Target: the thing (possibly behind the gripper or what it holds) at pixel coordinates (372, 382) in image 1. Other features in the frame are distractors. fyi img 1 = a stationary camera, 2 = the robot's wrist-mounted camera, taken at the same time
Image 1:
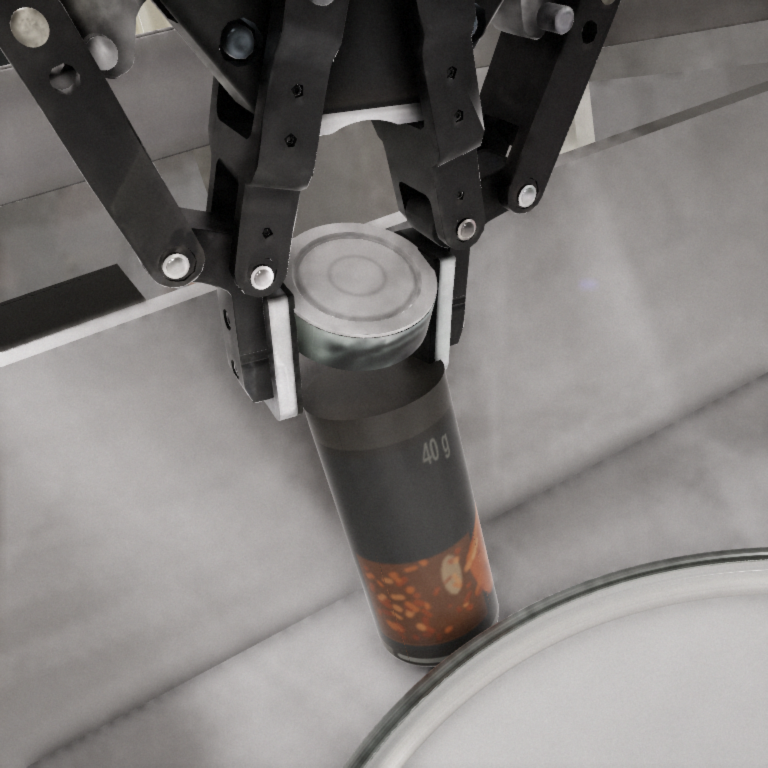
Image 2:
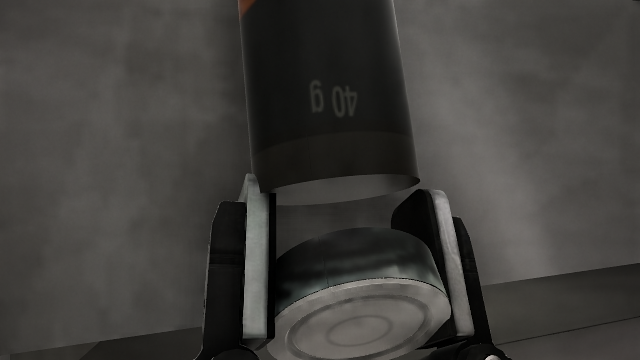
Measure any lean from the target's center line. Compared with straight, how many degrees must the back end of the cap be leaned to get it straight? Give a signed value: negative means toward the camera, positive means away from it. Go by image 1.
+29°

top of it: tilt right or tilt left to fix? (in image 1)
left
